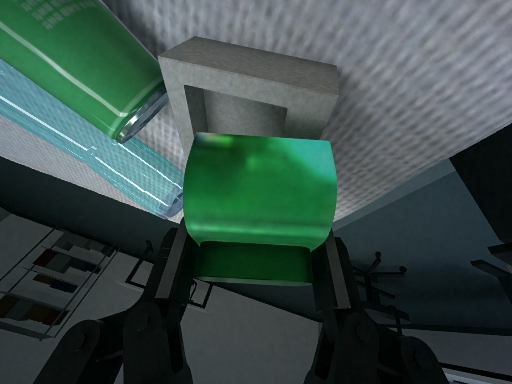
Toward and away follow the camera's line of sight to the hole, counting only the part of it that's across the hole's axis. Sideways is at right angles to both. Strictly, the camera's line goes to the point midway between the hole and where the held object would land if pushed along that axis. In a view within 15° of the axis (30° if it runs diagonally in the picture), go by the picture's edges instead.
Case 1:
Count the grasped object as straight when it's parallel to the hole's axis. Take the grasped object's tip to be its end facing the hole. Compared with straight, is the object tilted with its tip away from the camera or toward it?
It's tilted with its tip toward the camera.
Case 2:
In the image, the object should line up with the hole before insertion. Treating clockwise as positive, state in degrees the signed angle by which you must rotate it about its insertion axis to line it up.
+3°
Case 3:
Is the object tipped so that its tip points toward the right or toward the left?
Its tip points toward the left.
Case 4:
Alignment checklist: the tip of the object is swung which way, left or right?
left
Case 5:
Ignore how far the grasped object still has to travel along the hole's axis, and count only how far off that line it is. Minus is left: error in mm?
23.9 mm
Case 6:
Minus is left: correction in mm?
-23.9 mm
